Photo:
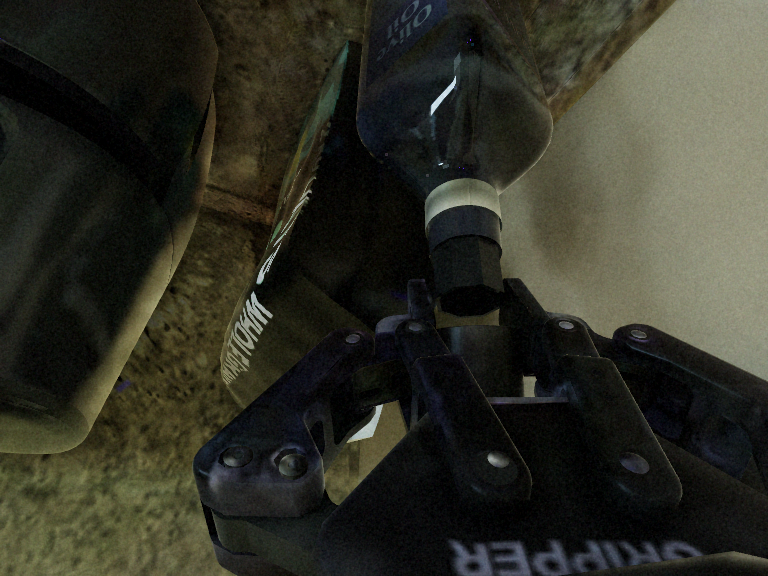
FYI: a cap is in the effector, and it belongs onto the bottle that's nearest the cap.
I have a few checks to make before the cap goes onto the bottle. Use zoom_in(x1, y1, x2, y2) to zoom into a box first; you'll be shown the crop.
zoom_in(400, 270, 540, 410)
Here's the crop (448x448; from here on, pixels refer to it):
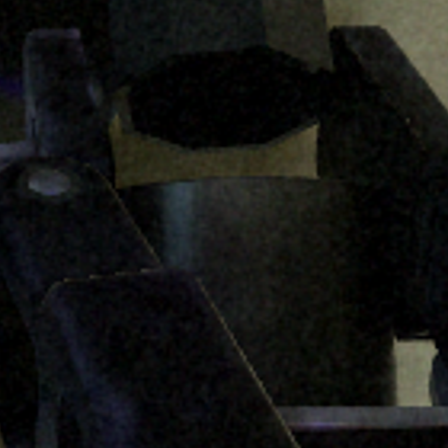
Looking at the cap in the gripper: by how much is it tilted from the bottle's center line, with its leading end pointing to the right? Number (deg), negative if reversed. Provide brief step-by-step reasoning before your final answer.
Leading end at (233, 198)
10 mm back along its center line: (238, 288)
If it were straight, that would be at (242, 282)
The difference has a component of 4.3 px to the left
At about 9.31 px/mm, that's 4.3 / 9.31 = 0.5 mm
Its back end leans asin(0.5 / 10) = 3° that way, so its leading end points to the right
=> 3
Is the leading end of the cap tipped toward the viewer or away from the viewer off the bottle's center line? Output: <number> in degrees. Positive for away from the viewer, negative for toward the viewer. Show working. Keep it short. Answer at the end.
If it were straight, the cap would be seen about 65° from end-on
It's seen about 82° from end-on
Its back end leans 82 - 65 = 17° away from the viewer, so its leading end points toward the viewer
=> -17
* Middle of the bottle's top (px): (224, 104)
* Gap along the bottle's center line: 12.6 mm
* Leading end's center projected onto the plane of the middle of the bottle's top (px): (224, 100)
